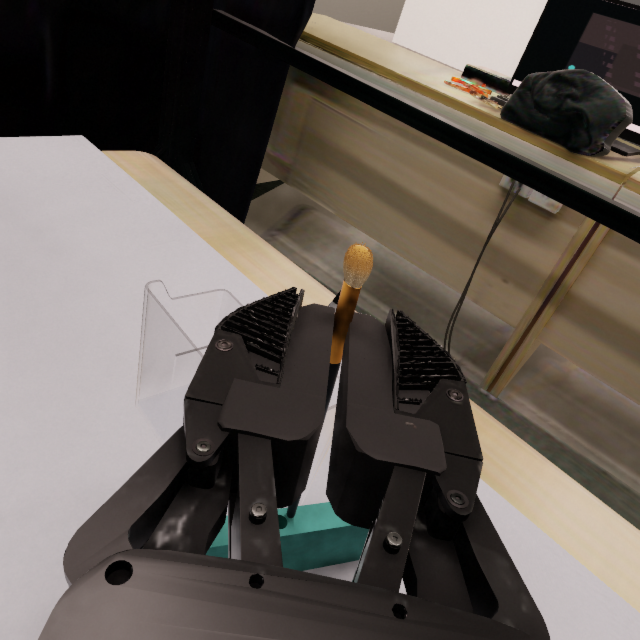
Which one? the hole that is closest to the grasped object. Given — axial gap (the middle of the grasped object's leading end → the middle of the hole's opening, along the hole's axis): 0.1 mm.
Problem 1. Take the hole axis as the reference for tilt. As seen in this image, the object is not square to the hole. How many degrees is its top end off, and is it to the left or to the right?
5.2 degrees, to the left
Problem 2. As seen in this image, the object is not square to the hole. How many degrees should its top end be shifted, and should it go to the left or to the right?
5.2 degrees, to the right
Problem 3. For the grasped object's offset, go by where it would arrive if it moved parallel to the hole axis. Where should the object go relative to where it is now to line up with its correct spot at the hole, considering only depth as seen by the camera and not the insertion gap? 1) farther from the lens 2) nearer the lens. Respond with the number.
2
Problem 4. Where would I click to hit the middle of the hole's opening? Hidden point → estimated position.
(279, 521)
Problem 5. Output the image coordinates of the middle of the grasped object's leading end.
(290, 516)
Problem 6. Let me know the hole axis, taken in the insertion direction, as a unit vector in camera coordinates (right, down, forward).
[-0.28, 0.78, 0.56]
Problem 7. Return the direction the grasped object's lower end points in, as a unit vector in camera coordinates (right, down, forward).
[-0.19, 0.80, 0.56]
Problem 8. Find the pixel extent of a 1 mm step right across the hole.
1.9
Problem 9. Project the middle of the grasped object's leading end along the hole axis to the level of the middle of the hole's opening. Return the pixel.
(290, 516)
